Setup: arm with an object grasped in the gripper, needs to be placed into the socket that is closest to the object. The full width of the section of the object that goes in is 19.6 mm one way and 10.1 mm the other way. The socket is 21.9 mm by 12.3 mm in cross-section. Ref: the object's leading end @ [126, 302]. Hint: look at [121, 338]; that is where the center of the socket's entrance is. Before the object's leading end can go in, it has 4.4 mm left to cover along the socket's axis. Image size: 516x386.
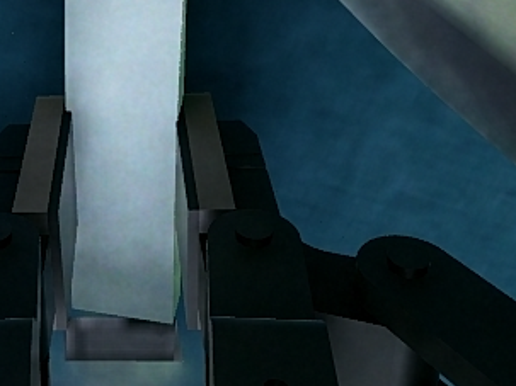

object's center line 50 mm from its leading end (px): [128, 57]
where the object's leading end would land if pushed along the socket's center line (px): [126, 321]
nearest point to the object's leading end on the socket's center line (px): [121, 319]
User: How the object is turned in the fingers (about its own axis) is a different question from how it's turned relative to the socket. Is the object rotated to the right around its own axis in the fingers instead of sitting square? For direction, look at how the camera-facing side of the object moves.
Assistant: no
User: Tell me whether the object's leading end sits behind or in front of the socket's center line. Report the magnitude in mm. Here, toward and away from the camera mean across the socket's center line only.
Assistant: behind, 5 mm
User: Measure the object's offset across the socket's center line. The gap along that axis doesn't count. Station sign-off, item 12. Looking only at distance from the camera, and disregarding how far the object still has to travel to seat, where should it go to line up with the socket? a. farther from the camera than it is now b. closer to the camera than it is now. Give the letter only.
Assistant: b
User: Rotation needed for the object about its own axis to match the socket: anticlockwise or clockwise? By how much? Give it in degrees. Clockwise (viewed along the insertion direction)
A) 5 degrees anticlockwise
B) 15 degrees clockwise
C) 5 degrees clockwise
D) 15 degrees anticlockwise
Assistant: D
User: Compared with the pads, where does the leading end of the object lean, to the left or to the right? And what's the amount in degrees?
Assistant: left, 2 degrees
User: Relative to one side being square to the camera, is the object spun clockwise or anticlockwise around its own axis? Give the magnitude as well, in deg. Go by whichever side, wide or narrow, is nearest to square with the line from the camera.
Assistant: clockwise, 13 degrees
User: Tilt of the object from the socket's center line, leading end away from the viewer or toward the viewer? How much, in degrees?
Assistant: 0 degrees
